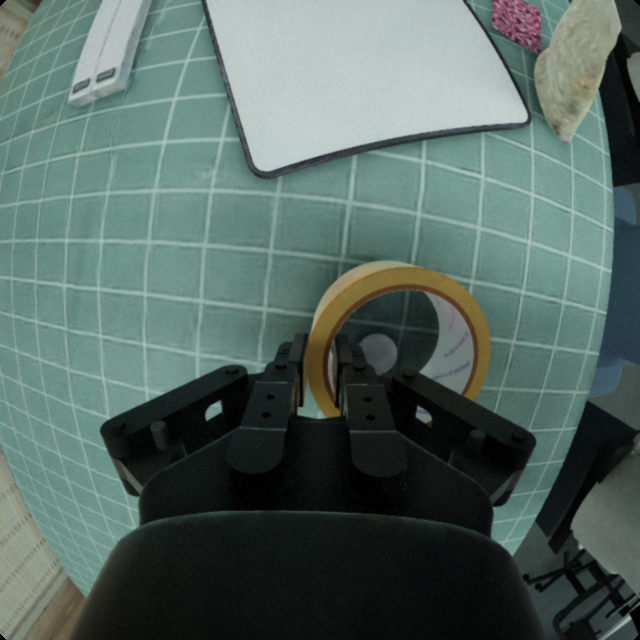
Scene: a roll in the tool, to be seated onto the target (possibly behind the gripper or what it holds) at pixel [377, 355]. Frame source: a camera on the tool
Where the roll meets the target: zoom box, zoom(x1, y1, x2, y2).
zoom(260, 210, 510, 460)
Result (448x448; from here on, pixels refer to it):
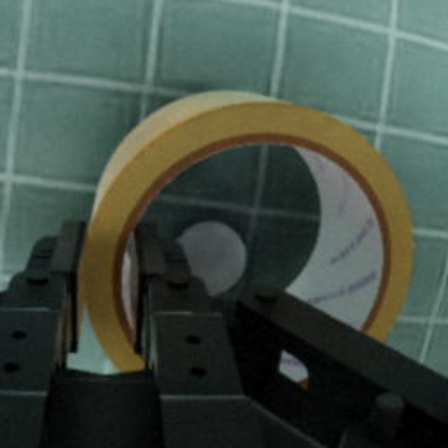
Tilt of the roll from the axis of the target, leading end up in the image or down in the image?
up
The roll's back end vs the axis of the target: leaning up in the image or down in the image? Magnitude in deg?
down, 4°
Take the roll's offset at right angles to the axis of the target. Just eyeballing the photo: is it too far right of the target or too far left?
It's too far right.
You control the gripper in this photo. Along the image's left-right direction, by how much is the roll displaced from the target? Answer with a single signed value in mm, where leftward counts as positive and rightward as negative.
-4.2 mm
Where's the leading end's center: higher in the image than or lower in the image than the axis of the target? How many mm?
higher, 15.3 mm
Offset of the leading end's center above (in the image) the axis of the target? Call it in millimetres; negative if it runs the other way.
15.3
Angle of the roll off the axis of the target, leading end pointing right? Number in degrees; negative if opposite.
1
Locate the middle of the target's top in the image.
[210, 261]
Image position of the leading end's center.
[224, 222]
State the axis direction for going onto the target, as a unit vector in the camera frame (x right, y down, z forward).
[0.01, -0.18, 0.98]
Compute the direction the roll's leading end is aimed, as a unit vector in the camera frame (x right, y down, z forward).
[0.03, -0.24, 0.97]
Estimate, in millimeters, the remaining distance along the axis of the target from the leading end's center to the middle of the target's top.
3.2 mm
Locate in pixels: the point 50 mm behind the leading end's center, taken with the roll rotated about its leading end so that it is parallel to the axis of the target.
[259, 263]
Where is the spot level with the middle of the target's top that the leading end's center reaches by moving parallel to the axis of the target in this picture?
[223, 220]
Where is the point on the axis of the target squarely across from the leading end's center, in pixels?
[211, 263]
